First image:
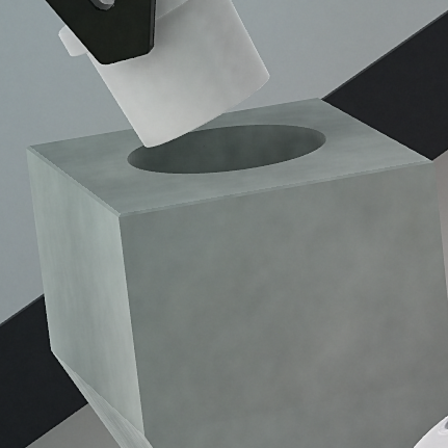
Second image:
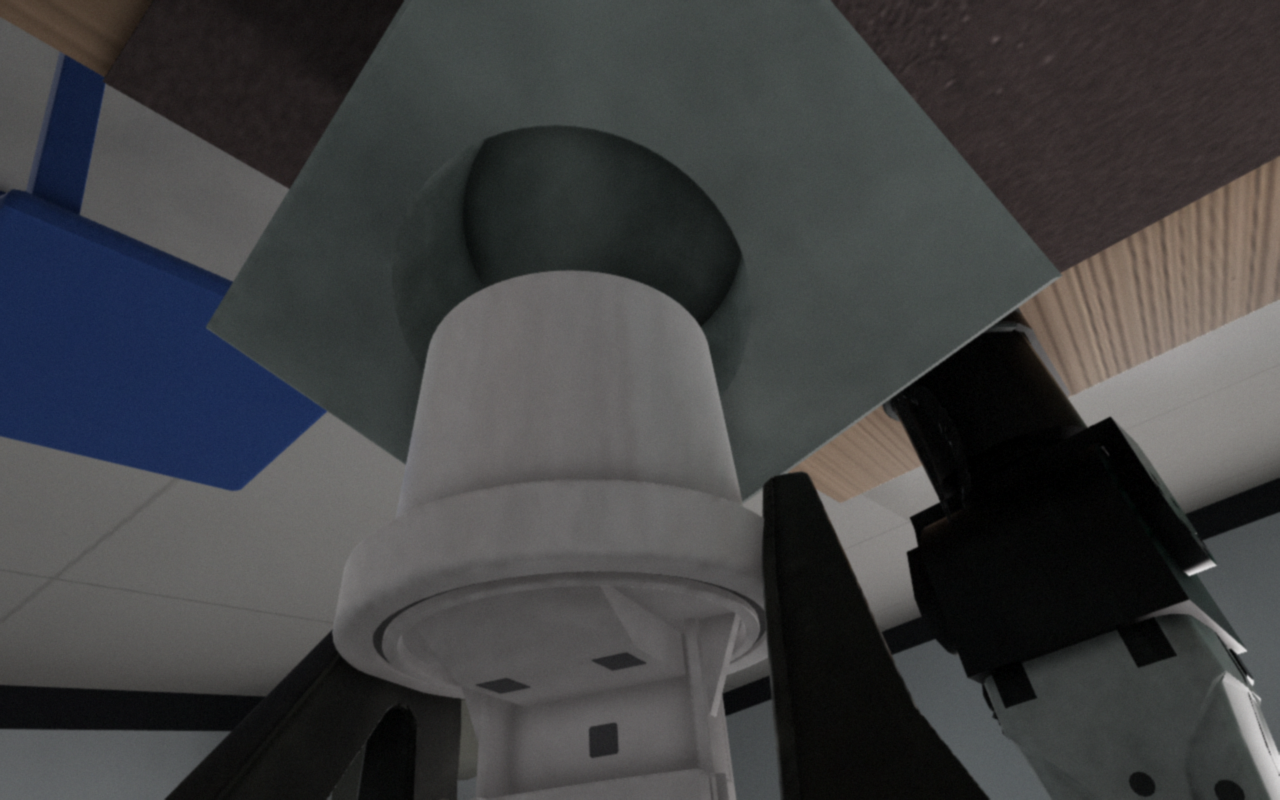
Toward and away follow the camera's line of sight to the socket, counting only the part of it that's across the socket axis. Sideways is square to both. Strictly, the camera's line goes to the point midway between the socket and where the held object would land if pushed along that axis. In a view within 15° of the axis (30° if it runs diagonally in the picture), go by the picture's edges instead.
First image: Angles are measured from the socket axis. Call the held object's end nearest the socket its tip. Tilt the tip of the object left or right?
Left

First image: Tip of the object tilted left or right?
Right

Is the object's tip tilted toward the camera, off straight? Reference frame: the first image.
Yes.

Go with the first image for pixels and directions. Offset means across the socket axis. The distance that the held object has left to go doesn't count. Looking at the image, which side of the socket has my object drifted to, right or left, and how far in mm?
Left, 4 mm

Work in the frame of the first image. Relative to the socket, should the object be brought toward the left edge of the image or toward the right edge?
It should be brought toward the right edge.

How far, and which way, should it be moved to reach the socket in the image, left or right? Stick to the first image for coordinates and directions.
4 mm right
